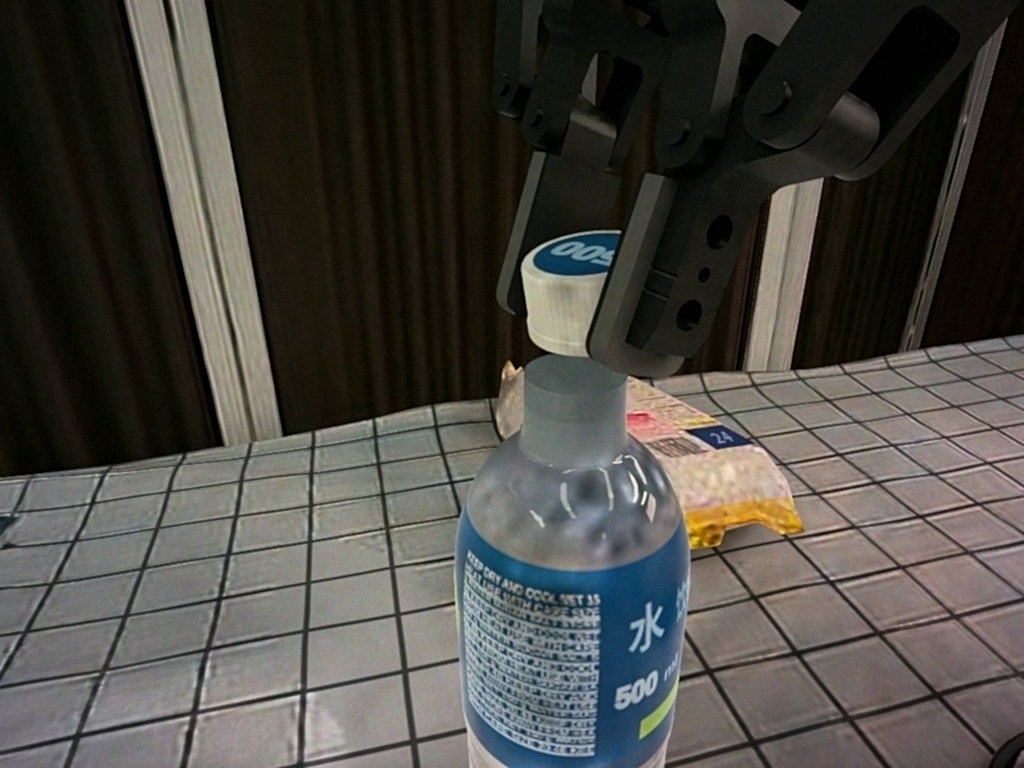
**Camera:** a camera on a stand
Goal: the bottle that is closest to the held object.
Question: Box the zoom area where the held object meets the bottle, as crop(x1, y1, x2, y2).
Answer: crop(490, 190, 710, 410)
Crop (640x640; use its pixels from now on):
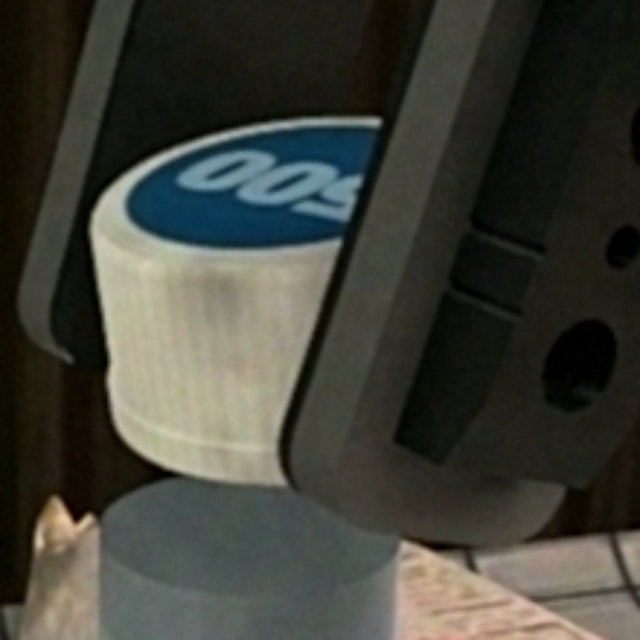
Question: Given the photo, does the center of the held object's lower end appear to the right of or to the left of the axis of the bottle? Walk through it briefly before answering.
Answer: Leading end at x=309, y=388, bottle at x=249, y=530
Gap along the axis ≈ 13.3 mm
Pushed straight on, it lands at x=303, y=540
Its miss has a component of 54.5 px right
Scale that way ≈ 12.22 px/mm
Offset = 54.5 / 12.22 = 4.5 mm
Answer: Right
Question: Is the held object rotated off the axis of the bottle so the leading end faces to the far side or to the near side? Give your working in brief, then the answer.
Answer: If it were straight, the held object would be seen about 70° from end-on
It's seen about 64° from end-on
Its top leans 70 - 64 = 6° to the near side, so its leading end points to the far side
Answer: Far side
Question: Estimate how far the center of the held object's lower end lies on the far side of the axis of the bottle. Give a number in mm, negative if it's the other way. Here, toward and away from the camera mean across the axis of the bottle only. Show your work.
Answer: Leading end at x=309, y=388, bottle at x=249, y=530
Gap along the axis ≈ 13.3 mm
Pushed straight on, it lands at x=303, y=540
Its miss has a component of 9.1 px to the near side
Scale that way ≈ 5.03 px/mm
Offset = 9.1 / 5.03 = 1.8 mm
Answer: -1.8
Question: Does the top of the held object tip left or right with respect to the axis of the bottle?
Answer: Left
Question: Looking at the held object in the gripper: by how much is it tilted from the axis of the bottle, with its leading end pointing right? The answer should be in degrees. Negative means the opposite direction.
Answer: 7
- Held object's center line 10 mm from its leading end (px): x=298, y=271
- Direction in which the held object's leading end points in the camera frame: [0.15, 0.85, 0.51]
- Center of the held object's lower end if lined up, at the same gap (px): x=253, y=379
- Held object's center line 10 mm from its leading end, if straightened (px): x=314, y=265
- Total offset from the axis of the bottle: 4.8 mm
